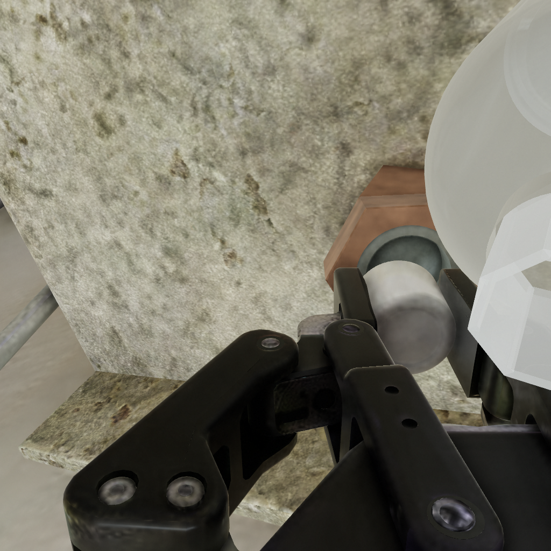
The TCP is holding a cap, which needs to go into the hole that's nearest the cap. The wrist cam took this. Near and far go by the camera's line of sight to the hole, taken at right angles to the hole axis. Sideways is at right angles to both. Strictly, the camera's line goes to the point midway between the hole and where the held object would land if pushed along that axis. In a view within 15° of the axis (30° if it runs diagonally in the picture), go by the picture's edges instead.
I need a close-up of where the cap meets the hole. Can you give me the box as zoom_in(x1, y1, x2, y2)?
zoom_in(320, 180, 540, 400)
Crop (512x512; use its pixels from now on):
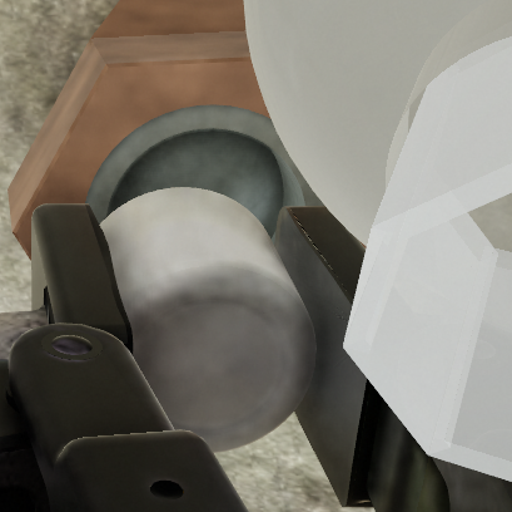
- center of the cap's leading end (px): x=176, y=278
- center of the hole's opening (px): x=205, y=225
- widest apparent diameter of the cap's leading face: 202 px
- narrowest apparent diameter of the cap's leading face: 177 px
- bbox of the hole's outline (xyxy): [105, 129, 306, 318]
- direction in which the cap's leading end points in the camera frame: [0.04, -0.39, 0.92]
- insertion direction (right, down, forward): [0.05, -0.28, 0.96]
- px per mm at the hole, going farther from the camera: 6.3
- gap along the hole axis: 23.4 mm
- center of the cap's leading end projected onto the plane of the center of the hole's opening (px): x=152, y=228
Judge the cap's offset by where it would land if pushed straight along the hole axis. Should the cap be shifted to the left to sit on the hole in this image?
No
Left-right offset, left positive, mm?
7.1 mm
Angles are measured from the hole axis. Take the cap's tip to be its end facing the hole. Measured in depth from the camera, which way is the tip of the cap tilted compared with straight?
Toward the camera
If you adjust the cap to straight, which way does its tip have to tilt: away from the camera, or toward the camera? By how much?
Away from the camera, 6.0 degrees
